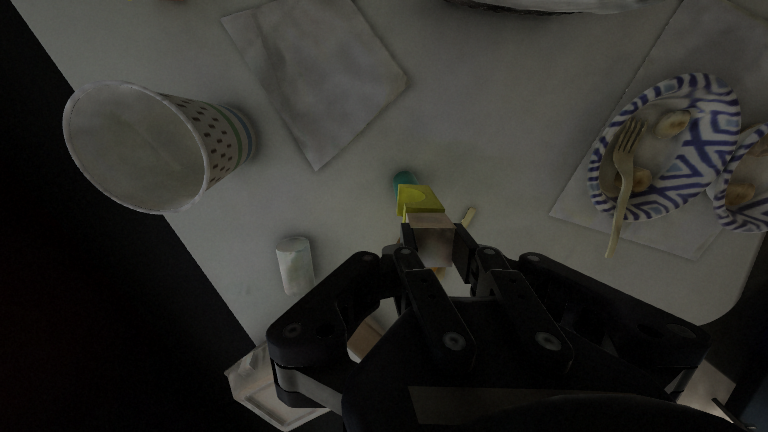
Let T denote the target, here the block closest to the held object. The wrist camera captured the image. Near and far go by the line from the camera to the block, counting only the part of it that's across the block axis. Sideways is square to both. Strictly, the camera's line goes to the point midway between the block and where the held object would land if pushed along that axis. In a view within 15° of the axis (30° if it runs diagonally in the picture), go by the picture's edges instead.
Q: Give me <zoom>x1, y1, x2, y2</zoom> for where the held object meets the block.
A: <zoom>370, 180, 470, 280</zoom>
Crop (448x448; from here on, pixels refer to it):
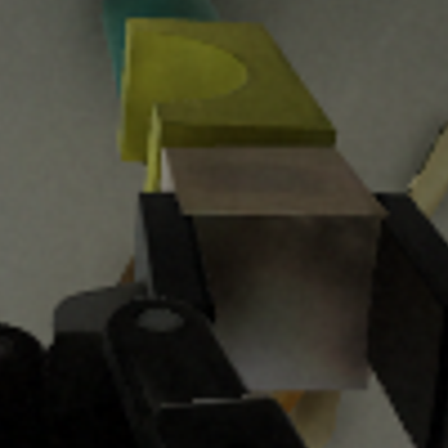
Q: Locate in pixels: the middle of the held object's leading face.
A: (244, 227)
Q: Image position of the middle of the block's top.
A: (238, 206)
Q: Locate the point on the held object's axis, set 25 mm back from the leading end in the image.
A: (274, 294)
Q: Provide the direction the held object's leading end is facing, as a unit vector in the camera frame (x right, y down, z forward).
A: [-0.02, -0.33, 0.94]
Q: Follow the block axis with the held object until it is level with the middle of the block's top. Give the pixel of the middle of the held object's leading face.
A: (239, 214)
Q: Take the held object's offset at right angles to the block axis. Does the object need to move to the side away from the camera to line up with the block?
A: No
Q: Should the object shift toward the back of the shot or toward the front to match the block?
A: Toward the front
